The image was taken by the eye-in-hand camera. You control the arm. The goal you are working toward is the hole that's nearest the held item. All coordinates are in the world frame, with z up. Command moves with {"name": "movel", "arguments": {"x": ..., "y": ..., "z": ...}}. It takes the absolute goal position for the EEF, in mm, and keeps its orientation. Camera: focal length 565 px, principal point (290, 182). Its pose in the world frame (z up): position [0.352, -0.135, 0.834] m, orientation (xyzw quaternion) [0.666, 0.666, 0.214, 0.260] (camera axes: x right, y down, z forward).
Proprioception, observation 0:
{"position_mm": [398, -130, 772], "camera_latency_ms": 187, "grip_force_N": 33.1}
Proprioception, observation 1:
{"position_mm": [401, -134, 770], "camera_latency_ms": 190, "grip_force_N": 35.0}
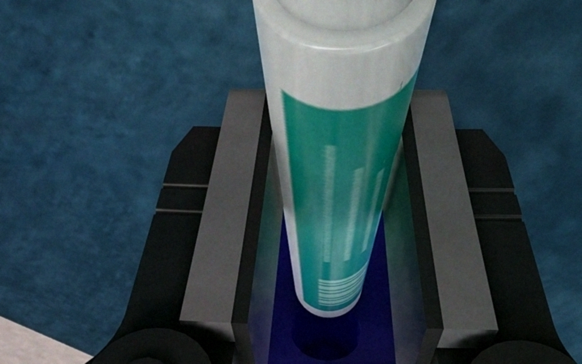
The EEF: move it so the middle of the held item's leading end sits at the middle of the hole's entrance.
{"name": "movel", "arguments": {"x": 413, "y": -134, "z": 775}}
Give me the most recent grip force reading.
35.0 N
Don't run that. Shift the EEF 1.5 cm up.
{"name": "movel", "arguments": {"x": 401, "y": -134, "z": 785}}
